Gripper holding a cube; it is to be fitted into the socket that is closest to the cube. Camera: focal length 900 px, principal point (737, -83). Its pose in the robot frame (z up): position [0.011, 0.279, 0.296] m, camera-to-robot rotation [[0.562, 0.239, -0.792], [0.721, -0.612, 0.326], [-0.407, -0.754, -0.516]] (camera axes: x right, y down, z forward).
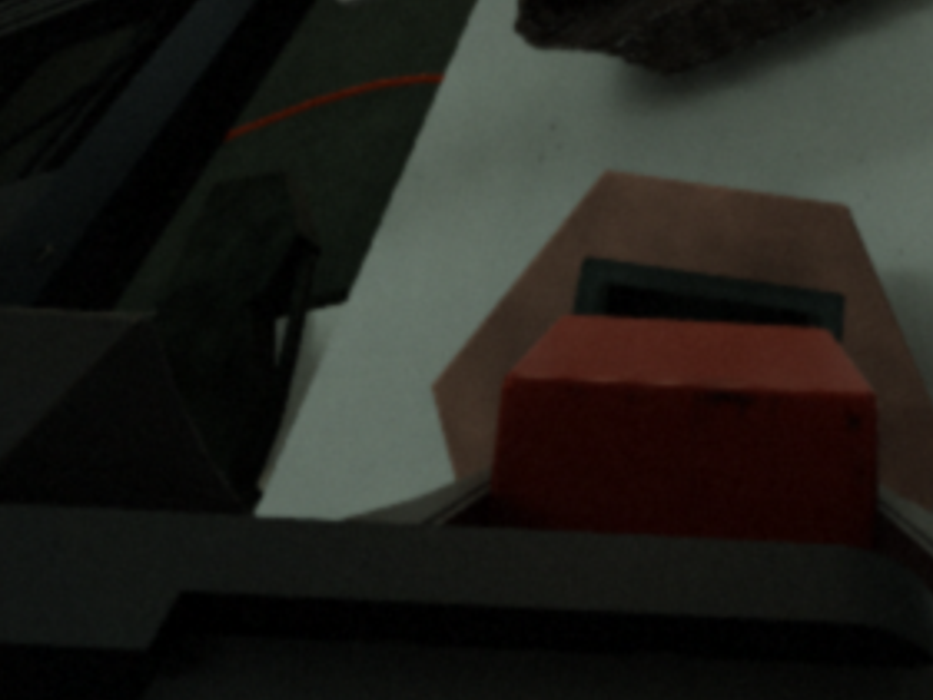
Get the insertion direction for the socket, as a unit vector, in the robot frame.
[-0.67, 0.06, -0.74]
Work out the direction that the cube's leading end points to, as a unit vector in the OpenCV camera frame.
[-0.03, 0.26, 0.96]
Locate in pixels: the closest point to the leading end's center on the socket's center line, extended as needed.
(692, 458)
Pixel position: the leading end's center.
(686, 474)
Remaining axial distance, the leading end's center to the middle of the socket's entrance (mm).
Can't tell exactly from nearly end-on: probably 30 to 53 mm. A look from the side would help.
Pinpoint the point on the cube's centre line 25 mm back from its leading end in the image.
(682, 529)
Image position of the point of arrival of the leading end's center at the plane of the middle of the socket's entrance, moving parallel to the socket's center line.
(688, 438)
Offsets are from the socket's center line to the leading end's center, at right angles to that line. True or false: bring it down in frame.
False
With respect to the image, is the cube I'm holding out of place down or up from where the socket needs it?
down
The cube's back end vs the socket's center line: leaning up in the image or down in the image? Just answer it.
down
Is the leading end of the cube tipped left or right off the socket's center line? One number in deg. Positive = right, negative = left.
0
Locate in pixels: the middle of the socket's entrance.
(693, 425)
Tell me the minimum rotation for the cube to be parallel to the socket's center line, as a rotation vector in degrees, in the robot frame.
[-3, -4, 3]
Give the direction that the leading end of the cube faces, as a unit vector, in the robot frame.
[-0.72, 0.13, -0.68]
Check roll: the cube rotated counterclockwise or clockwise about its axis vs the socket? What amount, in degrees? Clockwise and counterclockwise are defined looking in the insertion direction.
counterclockwise, 5°
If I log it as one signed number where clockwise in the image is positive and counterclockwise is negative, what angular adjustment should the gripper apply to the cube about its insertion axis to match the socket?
5°
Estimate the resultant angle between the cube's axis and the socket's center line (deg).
6°
